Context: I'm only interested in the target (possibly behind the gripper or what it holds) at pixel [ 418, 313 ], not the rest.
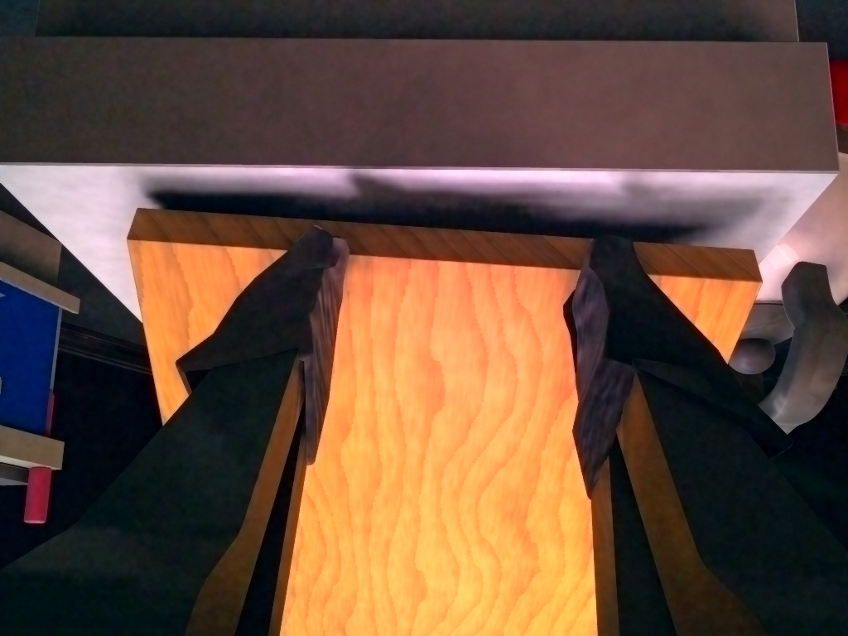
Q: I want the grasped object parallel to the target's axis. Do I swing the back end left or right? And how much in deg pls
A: 1° right
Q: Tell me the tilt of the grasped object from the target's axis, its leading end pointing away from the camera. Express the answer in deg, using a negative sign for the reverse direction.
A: 27
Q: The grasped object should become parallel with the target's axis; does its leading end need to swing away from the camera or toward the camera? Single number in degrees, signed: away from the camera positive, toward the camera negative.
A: -27
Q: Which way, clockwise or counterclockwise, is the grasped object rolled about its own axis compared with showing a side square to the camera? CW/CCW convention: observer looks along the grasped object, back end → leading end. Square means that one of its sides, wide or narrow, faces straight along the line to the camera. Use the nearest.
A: clockwise
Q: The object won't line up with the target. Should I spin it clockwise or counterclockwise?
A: Spin it 4° counterclockwise.
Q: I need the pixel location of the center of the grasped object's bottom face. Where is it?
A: (420, 473)
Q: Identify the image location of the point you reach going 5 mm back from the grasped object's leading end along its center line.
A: (419, 495)
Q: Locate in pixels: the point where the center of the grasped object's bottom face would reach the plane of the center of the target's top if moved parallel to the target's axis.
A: (424, 314)
